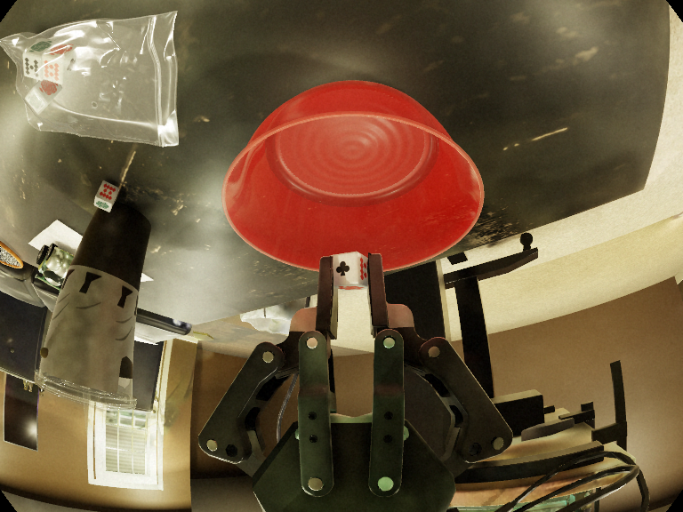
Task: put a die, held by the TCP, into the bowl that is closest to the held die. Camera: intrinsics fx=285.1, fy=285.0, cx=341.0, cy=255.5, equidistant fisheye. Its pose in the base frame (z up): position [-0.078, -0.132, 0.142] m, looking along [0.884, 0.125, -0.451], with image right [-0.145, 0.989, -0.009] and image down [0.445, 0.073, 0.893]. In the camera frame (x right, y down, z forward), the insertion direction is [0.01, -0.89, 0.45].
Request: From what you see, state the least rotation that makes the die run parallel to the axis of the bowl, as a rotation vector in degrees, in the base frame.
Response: [2, -10, 0]
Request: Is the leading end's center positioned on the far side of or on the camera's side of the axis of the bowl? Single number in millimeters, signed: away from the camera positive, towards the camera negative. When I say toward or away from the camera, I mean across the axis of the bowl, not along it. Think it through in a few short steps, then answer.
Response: Leading end at (350, 256), bowl at (353, 222)
Gap along the axis ≈ 7.4 mm
Pushed straight in, it lands at (350, 243)
Its miss has a component of 21.1 px away from the camera
Scale that way ≈ 1.07 px/mm
Offset = 21.1 / 1.07 = 19.7 mm
Final answer: 19.7
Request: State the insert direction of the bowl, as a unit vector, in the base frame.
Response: [0.00, 0.00, -1.00]
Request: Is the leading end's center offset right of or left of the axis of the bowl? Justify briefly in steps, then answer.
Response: Leading end at (350, 256), bowl at (353, 222)
Gap along the axis ≈ 7.4 mm
Pushed straight in, it lands at (350, 243)
Its miss has a component of 3.0 px left
Scale that way ≈ 2.07 px/mm
Offset = 3.0 / 2.07 = 1.4 mm
Final answer: left
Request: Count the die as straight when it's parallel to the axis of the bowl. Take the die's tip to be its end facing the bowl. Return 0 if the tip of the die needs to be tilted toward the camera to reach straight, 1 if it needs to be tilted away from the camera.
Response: 1
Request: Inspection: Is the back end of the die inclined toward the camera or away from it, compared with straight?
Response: The back end is inclined 10° away from the camera.
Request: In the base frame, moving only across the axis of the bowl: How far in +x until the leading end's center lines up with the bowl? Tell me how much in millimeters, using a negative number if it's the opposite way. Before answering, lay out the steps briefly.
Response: Move right ≈ 1.5 mm, along [-0.18, 0.98, 0.00]
Move away from the camera ≈ -19.8 mm, along [0.98, 0.18, 0.00]
x: 1.5 × -0.18 + -19.8 × 0.98 = -19.7 mm
Final answer: -19.7
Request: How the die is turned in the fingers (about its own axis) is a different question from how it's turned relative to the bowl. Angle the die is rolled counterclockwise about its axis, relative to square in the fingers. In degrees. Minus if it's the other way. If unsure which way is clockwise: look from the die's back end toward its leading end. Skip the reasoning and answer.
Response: 24
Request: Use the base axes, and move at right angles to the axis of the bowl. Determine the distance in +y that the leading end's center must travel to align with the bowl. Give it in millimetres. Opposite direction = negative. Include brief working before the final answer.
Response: Move right ≈ 1.5 mm, along [-0.18, 0.98, 0.00]
Move away from the camera ≈ -19.8 mm, along [0.98, 0.18, 0.00]
y: 1.5 × 0.98 + -19.8 × 0.18 = -2.1 mm
Final answer: -2.1
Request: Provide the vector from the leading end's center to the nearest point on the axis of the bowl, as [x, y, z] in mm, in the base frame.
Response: [-19.7, -2.1, 0.0]
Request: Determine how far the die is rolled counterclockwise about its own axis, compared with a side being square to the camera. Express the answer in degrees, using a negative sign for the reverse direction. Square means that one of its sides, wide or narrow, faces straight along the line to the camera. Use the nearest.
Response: 27
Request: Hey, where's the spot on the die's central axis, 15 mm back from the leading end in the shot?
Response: (350, 286)
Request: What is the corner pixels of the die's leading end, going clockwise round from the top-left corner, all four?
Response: (328, 254), (357, 250), (371, 258), (344, 262)
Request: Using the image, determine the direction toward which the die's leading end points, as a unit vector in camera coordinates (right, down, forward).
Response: [0.00, -0.96, 0.28]
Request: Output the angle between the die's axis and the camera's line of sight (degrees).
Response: 74°
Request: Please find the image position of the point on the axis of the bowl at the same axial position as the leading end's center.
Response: (353, 236)
